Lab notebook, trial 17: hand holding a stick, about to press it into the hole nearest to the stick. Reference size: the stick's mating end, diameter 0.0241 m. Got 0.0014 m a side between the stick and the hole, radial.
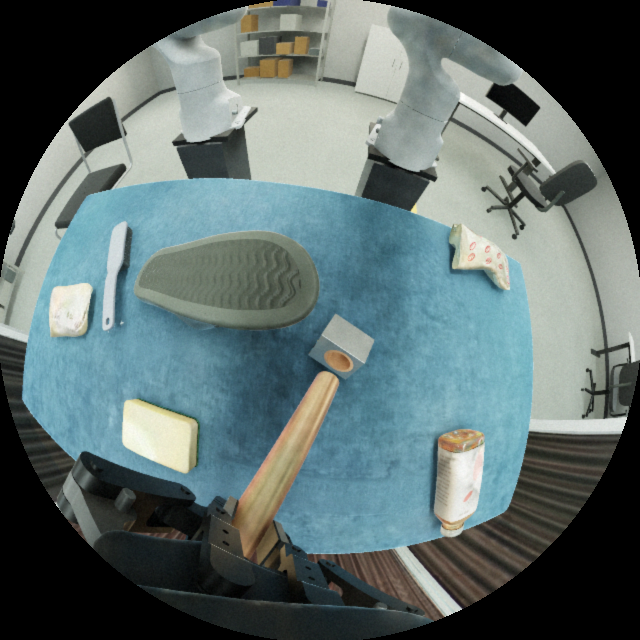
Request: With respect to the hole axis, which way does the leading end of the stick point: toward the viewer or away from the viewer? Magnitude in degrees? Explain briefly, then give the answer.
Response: If it were straight, the stick would be seen about 60° from end-on
It's seen about 48° from end-on
Its rear end leans 60 - 48 = 12° toward the viewer, so its leading end points away from the viewer
So: Away, 12°
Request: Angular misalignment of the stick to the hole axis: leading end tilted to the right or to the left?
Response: Left
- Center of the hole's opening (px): (338, 361)
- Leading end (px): (327, 380)
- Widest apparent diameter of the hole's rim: 25 px
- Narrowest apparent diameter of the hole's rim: 15 px
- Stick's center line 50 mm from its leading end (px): (307, 419)
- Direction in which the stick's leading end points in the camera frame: [0.36, -0.46, 0.81]
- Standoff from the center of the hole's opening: 29.1 mm
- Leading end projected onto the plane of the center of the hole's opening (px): (339, 359)
